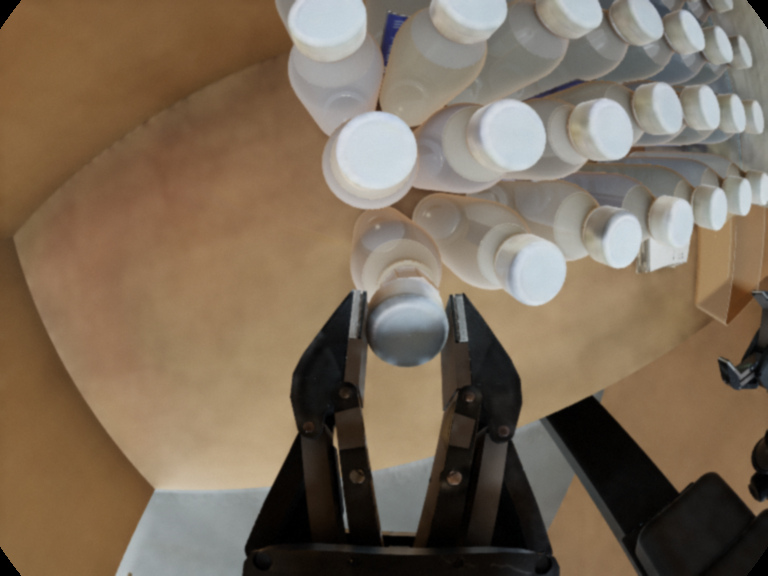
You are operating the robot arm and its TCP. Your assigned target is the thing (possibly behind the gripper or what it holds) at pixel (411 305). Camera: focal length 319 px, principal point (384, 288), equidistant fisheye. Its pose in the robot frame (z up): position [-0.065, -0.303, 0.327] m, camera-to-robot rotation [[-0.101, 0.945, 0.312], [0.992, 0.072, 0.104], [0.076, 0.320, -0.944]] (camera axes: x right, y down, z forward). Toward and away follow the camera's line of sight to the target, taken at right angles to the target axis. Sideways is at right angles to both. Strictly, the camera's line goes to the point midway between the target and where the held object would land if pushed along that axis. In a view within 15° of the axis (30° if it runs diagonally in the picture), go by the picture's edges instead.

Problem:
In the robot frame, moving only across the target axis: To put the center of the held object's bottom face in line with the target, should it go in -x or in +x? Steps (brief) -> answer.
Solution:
Move right ≈ 3.5 mm, along [-0.45, 0.89, 0.00]
Move away from the camera ≈ -0.9 mm, along [0.89, 0.45, 0.00]
x: 3.5 × -0.45 + -0.9 × 0.89 = -2.4 mm
Answer: -x

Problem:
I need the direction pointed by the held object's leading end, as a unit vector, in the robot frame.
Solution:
[-0.06, 0.10, -0.99]

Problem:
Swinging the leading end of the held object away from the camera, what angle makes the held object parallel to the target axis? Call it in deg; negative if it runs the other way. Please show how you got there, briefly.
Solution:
Leading end at (405, 313)
10 mm back along its center line: (406, 325)
If it were straight, that would be at (409, 323)
The difference has a component of 0.2 px away from the camera
At about 2.26 px/mm, that's 0.2 / 2.26 = 0.1 mm
Its rear end leans asin(0.1 / 10) = 1° that way, so its leading end points towards the camera
Answer: 1

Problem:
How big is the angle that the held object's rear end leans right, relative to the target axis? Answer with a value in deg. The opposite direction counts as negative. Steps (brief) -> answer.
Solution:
Leading end at (405, 313)
10 mm back along its center line: (406, 325)
If it were straight, that would be at (409, 323)
The difference has a component of 2.8 px left
At about 2.54 px/mm, that's 2.8 / 2.54 = 1.1 mm
Its rear end leans asin(1.1 / 10) = 6° that way, so its leading end points right
Answer: -6

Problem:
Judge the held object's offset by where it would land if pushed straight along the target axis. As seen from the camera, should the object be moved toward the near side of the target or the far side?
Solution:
near

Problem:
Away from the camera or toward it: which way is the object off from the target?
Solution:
away

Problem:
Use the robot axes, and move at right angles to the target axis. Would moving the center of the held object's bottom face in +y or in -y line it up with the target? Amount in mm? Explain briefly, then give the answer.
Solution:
Move right ≈ 3.5 mm, along [-0.45, 0.89, 0.00]
Move away from the camera ≈ -0.9 mm, along [0.89, 0.45, 0.00]
y: 3.5 × 0.89 + -0.9 × 0.45 = 2.7 mm
Answer: +y, 2.7 mm

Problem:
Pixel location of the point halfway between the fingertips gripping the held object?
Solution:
(406, 315)

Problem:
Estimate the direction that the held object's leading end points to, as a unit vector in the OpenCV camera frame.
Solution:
[0.02, -0.37, 0.93]

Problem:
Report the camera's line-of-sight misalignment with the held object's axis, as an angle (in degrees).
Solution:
26°

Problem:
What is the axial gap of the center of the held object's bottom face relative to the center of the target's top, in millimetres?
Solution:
4.5 mm

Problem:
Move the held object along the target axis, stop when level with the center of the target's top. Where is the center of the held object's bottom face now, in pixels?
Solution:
(404, 309)

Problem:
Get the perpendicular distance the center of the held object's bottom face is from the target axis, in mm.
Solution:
3.6 mm
